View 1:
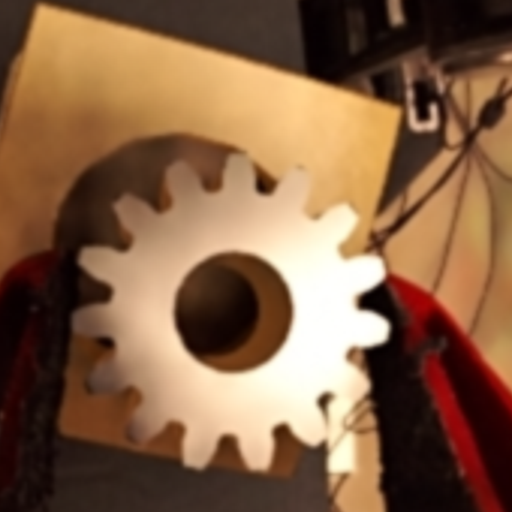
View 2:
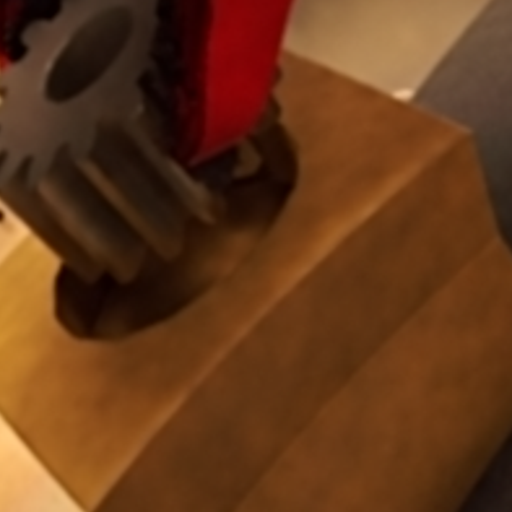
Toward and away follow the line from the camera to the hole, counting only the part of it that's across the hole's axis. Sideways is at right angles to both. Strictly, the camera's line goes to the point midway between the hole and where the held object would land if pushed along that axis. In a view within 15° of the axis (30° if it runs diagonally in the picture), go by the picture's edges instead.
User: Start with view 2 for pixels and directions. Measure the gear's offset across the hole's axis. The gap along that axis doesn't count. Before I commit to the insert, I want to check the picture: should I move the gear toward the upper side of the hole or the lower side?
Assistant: Move it toward the lower side in the picture.
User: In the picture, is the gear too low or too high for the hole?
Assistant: It's too high in the picture.
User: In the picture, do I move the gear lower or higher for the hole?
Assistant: Move it lower in the picture.
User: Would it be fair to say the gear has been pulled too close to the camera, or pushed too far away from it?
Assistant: pushed
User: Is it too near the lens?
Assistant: No
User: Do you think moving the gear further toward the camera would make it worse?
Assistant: No
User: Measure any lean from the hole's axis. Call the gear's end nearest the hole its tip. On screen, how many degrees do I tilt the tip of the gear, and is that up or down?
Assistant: 10°, down
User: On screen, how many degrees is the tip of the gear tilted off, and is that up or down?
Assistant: 10°, up
